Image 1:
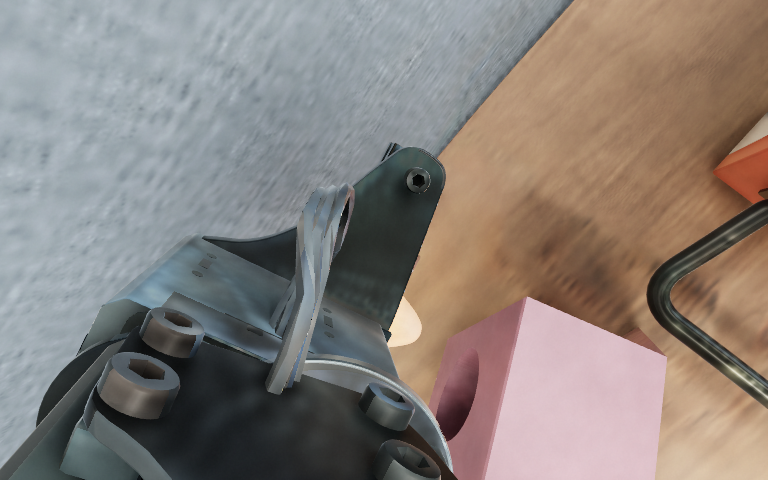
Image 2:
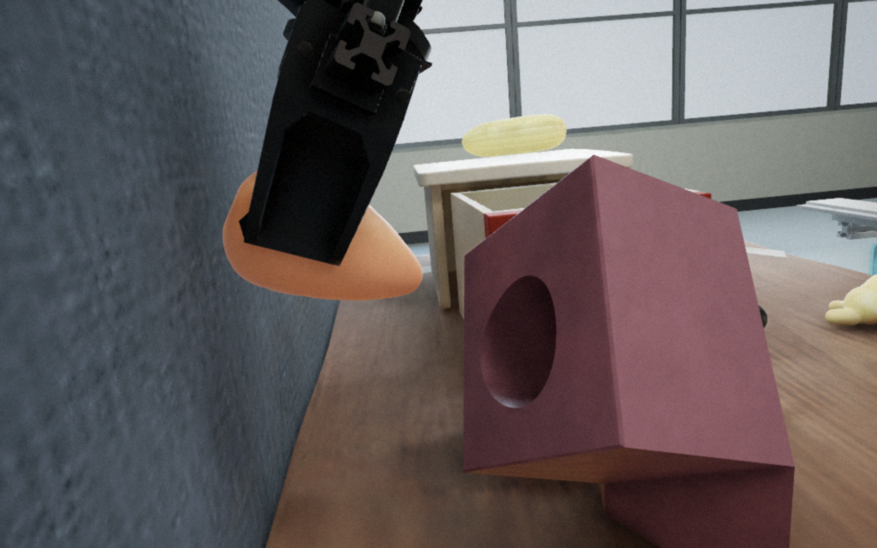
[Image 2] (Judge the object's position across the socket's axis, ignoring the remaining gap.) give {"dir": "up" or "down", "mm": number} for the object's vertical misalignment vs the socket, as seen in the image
{"dir": "up", "mm": 10.6}
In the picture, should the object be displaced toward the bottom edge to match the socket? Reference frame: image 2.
Yes
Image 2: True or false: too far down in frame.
False
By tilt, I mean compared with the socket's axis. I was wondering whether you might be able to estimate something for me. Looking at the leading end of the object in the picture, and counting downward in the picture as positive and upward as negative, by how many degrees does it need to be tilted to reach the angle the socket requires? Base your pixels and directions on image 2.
-8.4°
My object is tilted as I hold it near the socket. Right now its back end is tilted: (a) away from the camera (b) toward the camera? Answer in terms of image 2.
a
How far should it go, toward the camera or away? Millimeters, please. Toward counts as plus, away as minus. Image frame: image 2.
+16.2 mm
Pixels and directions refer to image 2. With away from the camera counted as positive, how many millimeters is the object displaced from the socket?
16.2 mm
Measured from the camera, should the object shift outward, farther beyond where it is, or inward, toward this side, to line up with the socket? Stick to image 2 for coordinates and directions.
Inward
